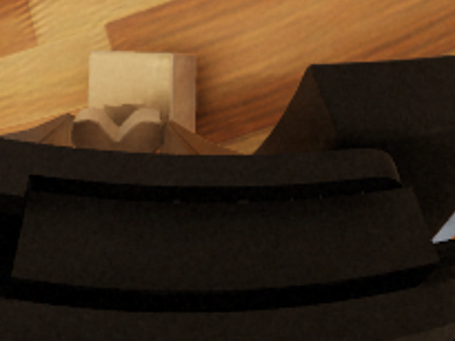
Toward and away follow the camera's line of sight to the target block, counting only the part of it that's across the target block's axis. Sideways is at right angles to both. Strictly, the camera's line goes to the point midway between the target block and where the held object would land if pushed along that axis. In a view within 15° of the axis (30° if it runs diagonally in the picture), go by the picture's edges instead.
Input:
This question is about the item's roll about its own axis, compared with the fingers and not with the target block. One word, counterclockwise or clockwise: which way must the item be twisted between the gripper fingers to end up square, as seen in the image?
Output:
clockwise
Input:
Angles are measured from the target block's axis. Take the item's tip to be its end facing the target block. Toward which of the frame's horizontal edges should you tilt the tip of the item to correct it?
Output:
Toward the bottom edge
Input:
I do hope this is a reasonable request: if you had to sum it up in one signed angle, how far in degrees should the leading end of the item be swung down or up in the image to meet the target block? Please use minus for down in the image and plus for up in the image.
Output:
-9°
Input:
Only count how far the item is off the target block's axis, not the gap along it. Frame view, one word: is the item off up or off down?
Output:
down
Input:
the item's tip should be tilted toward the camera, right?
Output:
yes
